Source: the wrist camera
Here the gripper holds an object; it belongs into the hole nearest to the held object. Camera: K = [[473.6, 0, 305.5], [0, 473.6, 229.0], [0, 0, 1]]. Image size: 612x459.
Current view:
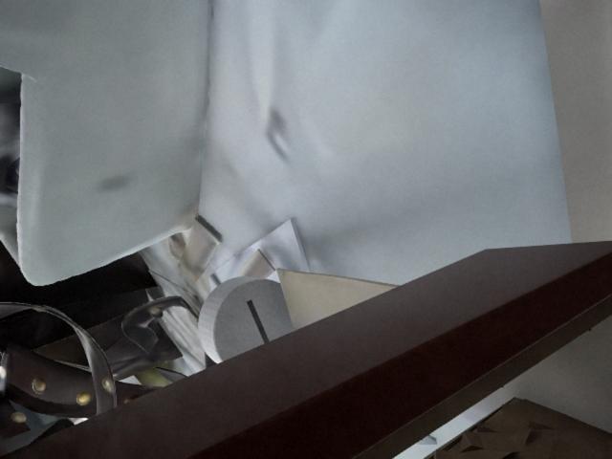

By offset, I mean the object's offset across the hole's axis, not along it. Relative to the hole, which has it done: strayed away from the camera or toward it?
away
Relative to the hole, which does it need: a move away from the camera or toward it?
toward
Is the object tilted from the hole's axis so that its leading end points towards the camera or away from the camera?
Away
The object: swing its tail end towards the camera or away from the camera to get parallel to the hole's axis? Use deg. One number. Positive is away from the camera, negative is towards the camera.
15.7
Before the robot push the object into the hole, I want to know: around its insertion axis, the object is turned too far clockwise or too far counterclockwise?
Too far clockwise
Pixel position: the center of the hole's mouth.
(260, 328)
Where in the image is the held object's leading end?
(285, 297)
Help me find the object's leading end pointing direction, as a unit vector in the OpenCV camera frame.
[-0.26, 0.07, 0.96]
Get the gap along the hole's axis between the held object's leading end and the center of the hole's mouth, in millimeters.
10.4
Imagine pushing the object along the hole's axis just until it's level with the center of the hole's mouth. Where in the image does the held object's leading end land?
(275, 295)
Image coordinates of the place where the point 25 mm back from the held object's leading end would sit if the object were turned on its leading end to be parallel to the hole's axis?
(314, 302)
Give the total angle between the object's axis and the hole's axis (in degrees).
16.0
